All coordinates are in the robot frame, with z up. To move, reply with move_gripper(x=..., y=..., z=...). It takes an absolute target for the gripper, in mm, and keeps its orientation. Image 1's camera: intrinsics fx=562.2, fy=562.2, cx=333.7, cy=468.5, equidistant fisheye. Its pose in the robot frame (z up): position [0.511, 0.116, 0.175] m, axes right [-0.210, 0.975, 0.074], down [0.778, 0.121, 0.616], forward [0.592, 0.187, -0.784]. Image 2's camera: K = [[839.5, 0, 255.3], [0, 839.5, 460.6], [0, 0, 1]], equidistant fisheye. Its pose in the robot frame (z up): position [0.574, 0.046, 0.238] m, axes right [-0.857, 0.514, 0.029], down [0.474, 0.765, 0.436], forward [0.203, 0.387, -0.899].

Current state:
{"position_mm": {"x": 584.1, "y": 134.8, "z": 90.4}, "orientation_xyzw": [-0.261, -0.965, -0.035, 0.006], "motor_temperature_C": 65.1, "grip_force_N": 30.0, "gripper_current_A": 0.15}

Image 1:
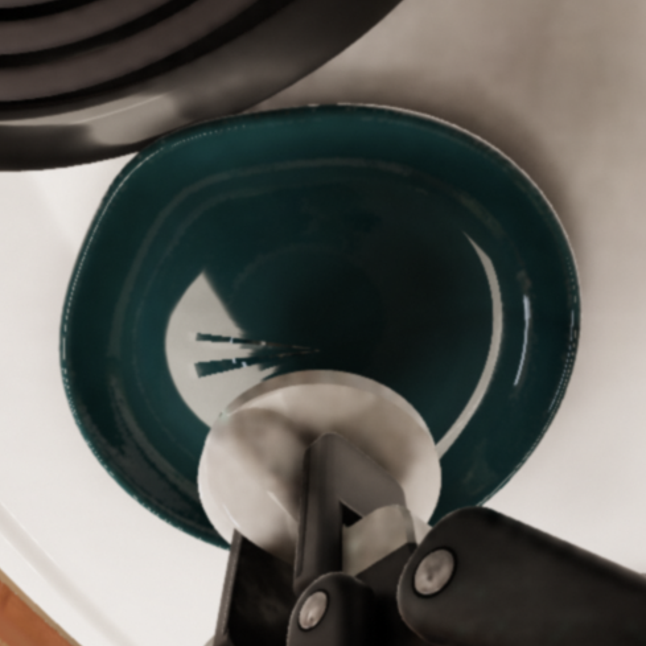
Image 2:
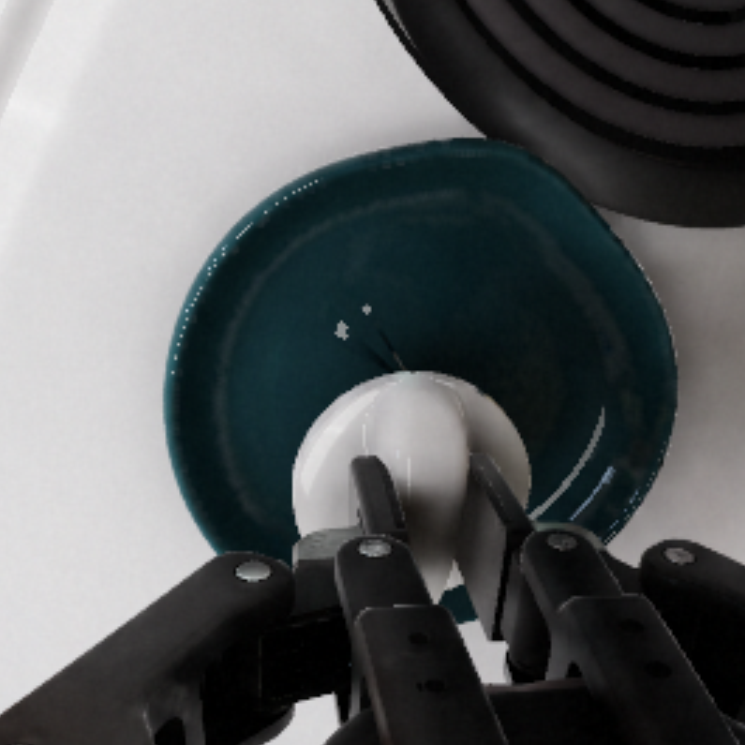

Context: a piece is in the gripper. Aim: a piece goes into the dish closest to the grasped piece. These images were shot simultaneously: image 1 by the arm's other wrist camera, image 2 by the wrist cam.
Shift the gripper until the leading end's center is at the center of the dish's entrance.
move_gripper(x=571.6, y=135.0, z=69.2)
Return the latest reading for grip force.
30.0 N
